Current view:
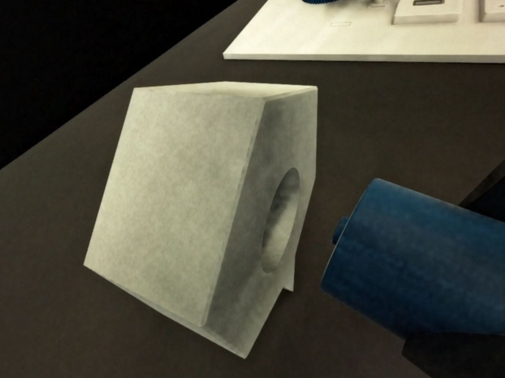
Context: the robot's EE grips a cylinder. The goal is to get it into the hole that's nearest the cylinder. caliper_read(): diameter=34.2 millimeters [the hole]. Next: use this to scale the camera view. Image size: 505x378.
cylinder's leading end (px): (337, 229)
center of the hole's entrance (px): (282, 220)
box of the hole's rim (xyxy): [261, 167, 299, 273]
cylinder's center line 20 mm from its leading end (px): (419, 268)
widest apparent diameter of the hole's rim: 109 px
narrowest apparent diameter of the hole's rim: 27 px
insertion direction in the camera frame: [-0.87, -0.22, 0.44]
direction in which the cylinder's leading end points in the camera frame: [-0.78, -0.39, 0.48]
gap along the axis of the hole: 16.3 mm
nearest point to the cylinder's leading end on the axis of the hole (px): (336, 235)
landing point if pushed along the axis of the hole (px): (280, 213)
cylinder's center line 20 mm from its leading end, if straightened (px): (424, 252)

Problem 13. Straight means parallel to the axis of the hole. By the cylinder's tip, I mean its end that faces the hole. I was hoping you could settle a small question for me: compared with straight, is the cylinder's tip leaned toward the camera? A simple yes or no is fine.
No

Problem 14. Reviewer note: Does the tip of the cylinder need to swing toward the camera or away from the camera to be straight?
The tip needs to swing 3.0° toward the camera.

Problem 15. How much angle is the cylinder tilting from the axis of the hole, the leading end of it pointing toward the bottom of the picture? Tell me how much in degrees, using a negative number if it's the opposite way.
-11.0

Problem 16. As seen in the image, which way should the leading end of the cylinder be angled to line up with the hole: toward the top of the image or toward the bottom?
bottom

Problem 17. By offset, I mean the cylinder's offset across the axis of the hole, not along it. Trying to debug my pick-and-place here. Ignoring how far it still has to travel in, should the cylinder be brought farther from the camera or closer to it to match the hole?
Farther
